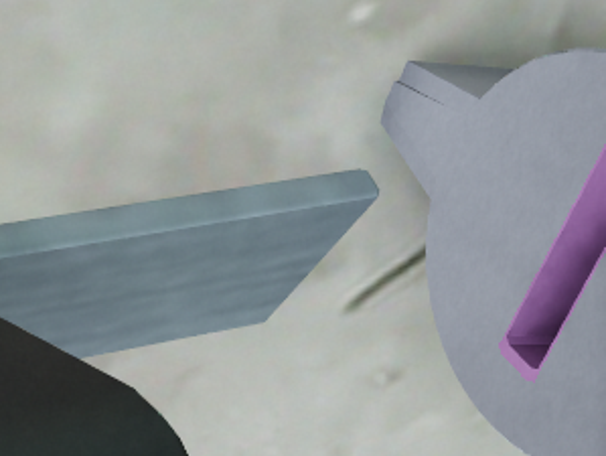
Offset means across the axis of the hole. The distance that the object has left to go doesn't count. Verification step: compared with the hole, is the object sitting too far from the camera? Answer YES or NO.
NO

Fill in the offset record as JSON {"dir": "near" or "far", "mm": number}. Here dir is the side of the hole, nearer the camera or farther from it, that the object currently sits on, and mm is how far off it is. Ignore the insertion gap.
{"dir": "near", "mm": 2.6}

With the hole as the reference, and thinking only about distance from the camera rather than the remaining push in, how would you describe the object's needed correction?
Further from the camera

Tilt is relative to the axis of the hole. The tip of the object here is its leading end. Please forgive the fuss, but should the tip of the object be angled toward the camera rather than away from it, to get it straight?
Yes

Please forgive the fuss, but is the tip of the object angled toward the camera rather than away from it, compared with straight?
No

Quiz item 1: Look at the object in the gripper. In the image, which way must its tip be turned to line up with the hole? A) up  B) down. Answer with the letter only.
B

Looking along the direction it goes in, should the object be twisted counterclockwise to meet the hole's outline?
Yes.

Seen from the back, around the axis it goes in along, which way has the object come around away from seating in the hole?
Clockwise

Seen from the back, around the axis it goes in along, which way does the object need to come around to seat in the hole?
Counterclockwise
